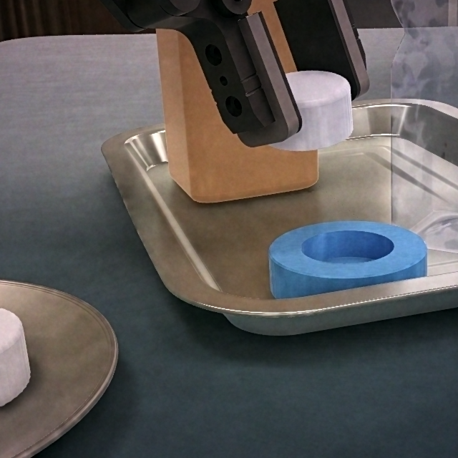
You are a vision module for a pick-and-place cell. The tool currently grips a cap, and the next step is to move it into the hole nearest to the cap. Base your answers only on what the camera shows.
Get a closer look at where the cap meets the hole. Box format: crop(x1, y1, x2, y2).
crop(170, 50, 430, 310)
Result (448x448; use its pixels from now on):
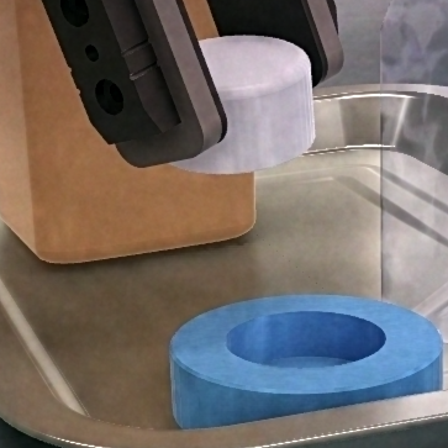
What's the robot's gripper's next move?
Swing the cap's back end 10° away from the camera, pivoting on its bottom. Shift the cap 11.8 mm right and 4.2 mm towards the camera. Then slide it straight in.
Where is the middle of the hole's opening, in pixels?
[304, 338]
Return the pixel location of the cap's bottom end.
[235, 141]
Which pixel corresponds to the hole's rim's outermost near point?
[307, 368]
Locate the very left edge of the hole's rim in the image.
[224, 340]
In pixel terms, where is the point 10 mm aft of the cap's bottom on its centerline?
[231, 91]
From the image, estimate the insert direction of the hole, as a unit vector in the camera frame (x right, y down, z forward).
[0.06, 0.94, 0.33]
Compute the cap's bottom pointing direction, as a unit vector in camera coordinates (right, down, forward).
[0.11, 0.87, 0.48]
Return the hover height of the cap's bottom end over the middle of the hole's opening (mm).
37.7
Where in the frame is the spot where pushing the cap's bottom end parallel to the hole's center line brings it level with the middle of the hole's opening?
[242, 332]
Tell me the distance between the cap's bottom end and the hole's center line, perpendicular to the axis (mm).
12.5
